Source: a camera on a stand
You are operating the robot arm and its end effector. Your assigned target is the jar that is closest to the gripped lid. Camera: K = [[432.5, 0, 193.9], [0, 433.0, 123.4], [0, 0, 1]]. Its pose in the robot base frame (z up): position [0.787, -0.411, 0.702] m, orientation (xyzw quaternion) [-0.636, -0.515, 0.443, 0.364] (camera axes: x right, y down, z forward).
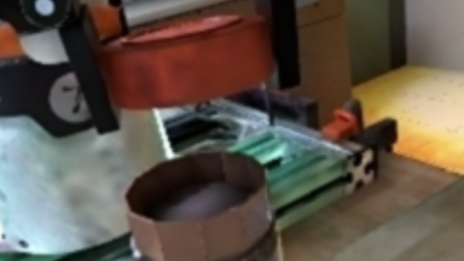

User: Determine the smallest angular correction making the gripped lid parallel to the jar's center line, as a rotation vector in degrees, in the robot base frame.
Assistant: [0, 2, 0]

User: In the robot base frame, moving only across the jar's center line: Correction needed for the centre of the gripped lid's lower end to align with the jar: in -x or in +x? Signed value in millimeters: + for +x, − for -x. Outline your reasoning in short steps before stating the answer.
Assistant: Move right ≈ -6.1 mm, along [0.00, 1.00, 0.00]
Move away from the camera ≈ -10.3 mm, along [-1.00, 0.00, 0.00]
x: -6.1 × 0.0 + -10.3 × -1.0 = 10.3 mm
Final answer: +10.3

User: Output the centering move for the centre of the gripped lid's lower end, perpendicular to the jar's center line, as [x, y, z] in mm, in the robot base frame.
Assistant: [10.3, -6.1, 0.0]

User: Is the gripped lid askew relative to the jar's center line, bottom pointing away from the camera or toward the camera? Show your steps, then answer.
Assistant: If it were straight, the gripped lid would be seen about 75° from end-on
It's seen about 77° from end-on
Its top leans 77 - 75 = 2° away from the camera, so its bottom points toward the camera
Final answer: Toward

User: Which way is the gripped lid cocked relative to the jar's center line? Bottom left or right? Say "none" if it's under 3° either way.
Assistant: none

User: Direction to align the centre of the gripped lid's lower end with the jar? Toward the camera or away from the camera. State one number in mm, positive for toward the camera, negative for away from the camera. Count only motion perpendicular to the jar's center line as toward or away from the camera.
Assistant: +10.3

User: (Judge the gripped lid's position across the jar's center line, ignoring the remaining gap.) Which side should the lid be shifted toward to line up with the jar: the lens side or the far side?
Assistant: the lens side

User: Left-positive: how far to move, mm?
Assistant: 6.1 mm

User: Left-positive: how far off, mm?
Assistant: -6.1 mm

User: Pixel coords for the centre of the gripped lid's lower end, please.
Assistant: [190, 82]

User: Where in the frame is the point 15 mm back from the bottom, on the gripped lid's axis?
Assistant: [182, 38]

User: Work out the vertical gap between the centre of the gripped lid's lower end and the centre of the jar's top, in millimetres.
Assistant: 31.5 mm
